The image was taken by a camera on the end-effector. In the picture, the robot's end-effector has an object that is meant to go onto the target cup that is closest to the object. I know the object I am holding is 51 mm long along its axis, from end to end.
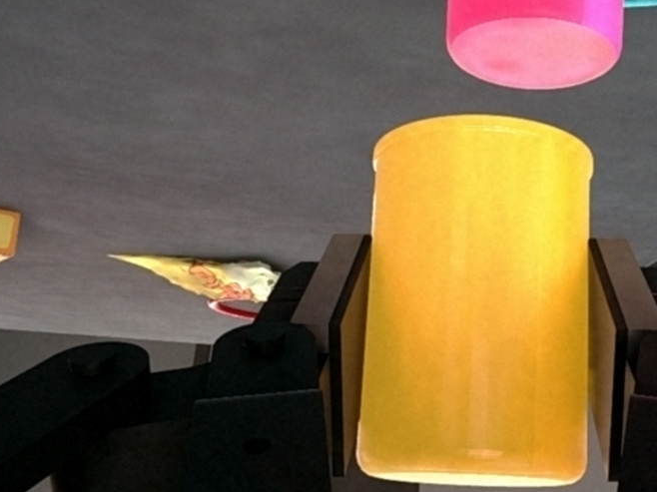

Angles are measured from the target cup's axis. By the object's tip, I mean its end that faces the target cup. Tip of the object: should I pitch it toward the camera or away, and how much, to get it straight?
Toward, 4°
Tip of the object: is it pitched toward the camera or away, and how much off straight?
Away, 4°
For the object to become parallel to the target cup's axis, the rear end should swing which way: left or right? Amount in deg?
1° left
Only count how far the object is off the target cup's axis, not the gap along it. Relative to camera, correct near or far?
Near
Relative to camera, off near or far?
Far
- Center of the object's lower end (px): (483,159)
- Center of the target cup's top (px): (533,59)
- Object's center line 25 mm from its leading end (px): (477,304)
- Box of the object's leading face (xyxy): [374, 114, 592, 196]
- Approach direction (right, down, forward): [0.06, -0.94, 0.34]
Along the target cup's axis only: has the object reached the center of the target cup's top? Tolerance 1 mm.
No
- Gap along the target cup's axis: 1.3 cm
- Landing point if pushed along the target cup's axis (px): (487,88)
